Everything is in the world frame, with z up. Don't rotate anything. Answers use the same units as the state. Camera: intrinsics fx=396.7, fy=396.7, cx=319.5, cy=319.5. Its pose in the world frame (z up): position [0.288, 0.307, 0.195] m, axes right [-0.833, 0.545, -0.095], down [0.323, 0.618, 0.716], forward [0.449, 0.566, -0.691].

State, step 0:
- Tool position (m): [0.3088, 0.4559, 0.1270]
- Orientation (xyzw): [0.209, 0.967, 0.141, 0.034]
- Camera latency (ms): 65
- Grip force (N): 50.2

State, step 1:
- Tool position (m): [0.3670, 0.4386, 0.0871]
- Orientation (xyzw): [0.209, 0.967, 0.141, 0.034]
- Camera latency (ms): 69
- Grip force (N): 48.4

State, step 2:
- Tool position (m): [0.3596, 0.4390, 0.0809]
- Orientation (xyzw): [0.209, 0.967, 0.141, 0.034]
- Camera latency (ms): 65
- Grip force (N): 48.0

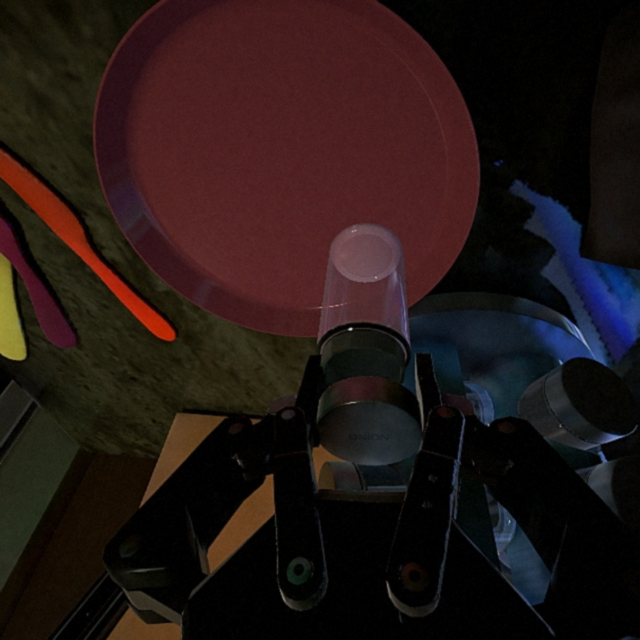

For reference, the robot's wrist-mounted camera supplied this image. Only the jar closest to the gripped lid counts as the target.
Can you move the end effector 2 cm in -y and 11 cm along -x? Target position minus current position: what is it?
[-0.1100, -0.0200, 0.0000]
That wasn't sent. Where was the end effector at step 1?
[0.3670, 0.4386, 0.0871]
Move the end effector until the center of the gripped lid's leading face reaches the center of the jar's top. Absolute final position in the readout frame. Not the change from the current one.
[0.3586, 0.4308, 0.0670]
